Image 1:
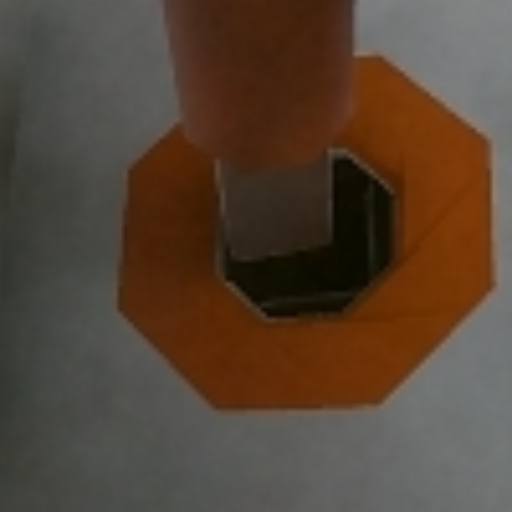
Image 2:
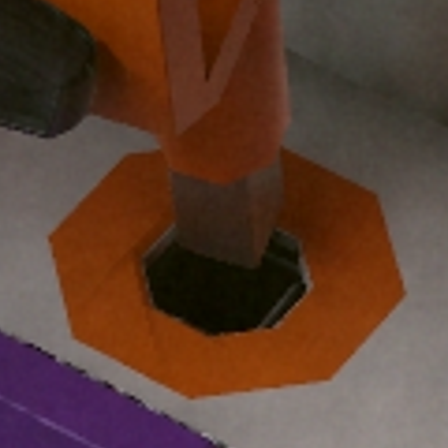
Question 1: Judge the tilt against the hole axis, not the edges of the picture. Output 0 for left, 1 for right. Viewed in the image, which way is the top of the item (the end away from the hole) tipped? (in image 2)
0
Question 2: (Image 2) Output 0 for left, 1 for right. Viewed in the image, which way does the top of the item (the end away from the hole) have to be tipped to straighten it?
1
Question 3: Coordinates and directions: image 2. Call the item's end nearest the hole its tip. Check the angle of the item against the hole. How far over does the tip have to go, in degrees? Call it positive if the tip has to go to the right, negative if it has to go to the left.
-4°
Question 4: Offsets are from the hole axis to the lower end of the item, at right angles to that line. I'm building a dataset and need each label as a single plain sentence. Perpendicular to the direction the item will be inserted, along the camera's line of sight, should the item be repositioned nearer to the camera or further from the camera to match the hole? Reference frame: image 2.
It should be repositioned nearer to the camera.
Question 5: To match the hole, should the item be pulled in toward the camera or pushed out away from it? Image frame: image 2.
Pulled in
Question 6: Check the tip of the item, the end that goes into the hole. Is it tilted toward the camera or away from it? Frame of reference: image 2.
Away from it
